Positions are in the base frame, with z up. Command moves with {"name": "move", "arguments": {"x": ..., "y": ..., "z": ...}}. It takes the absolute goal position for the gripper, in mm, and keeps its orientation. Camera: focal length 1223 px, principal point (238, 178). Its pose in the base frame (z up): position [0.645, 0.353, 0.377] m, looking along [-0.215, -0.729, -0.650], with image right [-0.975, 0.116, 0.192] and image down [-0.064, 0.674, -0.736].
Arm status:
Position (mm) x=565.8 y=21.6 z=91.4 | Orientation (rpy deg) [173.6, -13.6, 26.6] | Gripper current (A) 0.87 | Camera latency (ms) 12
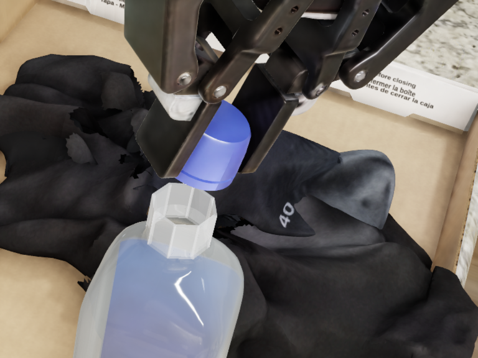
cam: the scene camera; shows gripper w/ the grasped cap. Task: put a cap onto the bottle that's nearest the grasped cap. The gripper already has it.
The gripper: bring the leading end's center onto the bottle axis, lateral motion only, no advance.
{"name": "move", "arguments": {"x": 564.7, "y": 18.1, "z": 91.4}}
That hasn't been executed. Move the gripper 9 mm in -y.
{"name": "move", "arguments": {"x": 565.8, "y": 12.6, "z": 91.4}}
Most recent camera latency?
12 ms
